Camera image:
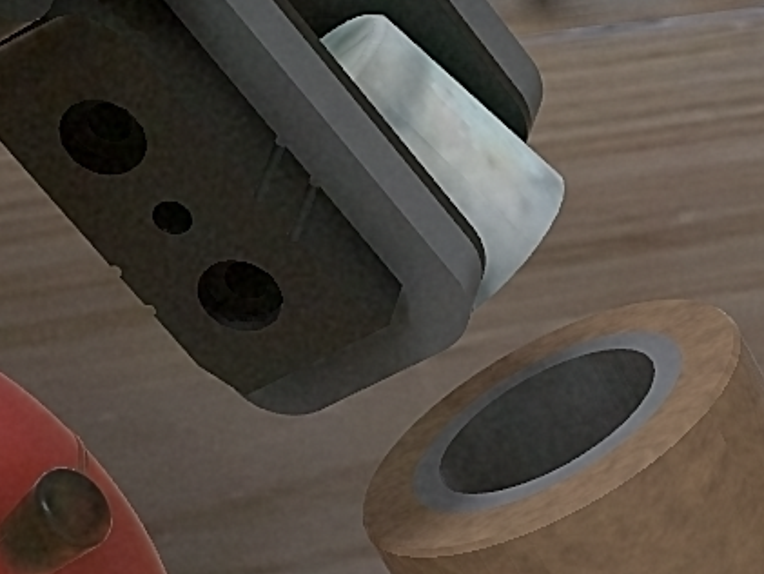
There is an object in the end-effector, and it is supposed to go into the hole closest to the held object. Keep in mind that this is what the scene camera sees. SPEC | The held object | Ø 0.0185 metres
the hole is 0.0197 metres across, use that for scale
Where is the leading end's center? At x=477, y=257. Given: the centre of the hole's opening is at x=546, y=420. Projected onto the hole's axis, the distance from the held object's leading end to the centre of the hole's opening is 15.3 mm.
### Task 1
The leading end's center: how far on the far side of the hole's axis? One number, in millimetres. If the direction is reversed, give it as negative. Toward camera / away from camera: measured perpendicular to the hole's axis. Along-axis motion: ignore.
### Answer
0
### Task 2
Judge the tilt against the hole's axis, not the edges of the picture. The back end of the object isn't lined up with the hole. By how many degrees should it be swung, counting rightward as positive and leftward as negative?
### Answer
+14.5°
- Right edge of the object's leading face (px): x=561, y=177
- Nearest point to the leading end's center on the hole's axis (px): x=458, y=266
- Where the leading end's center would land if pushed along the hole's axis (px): x=564, y=411
